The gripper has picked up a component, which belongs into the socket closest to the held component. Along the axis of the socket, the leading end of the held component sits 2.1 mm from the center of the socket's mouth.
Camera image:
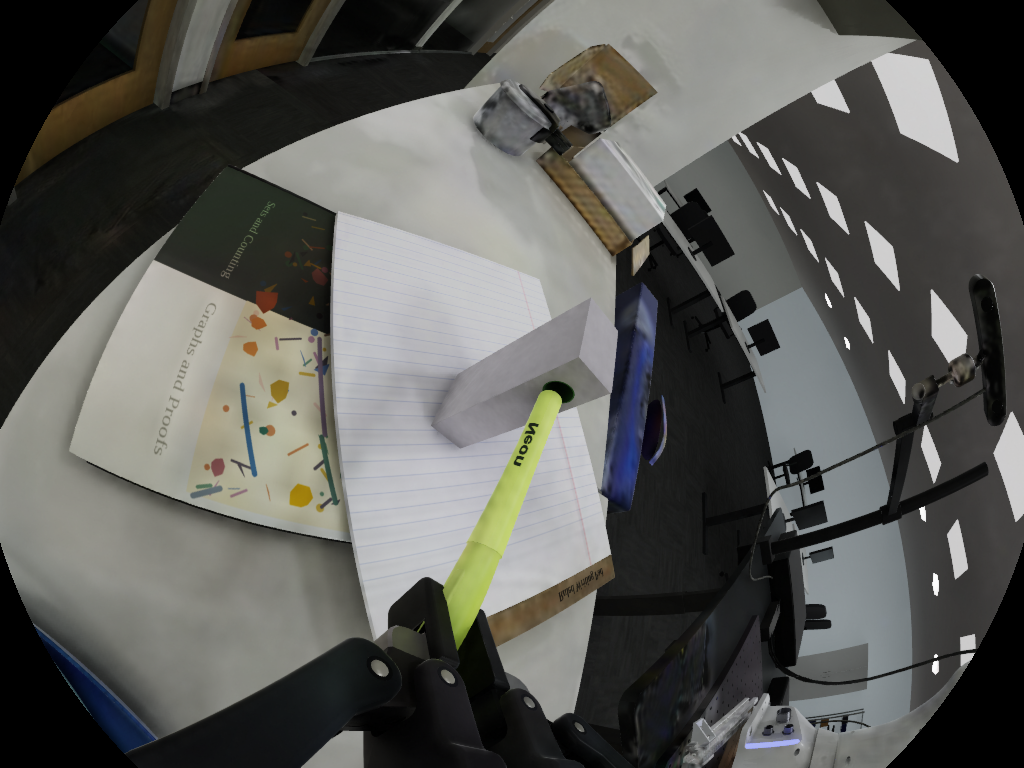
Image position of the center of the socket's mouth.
(558, 392)
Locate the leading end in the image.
(551, 396)
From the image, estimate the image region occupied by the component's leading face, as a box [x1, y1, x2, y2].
[540, 388, 562, 404]
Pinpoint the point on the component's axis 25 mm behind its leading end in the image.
(533, 438)
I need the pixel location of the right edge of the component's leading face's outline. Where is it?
(562, 400)
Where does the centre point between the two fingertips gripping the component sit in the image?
(434, 611)
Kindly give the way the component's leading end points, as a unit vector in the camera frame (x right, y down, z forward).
[0.37, -0.66, 0.65]
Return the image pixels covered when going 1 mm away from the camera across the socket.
1.5
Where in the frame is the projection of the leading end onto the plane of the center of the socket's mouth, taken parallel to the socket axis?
(552, 393)
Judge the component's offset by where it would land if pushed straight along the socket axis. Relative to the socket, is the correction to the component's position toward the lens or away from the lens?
Toward the lens
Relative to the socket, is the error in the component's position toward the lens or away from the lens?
Away from the lens
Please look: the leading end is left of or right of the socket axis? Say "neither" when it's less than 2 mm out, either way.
left
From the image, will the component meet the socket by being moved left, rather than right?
No
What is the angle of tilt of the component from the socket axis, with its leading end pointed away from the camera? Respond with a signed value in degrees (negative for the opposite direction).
1
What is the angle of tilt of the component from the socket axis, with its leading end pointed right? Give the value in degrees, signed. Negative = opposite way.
6
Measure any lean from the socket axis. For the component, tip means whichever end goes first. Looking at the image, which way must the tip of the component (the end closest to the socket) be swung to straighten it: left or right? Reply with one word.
left
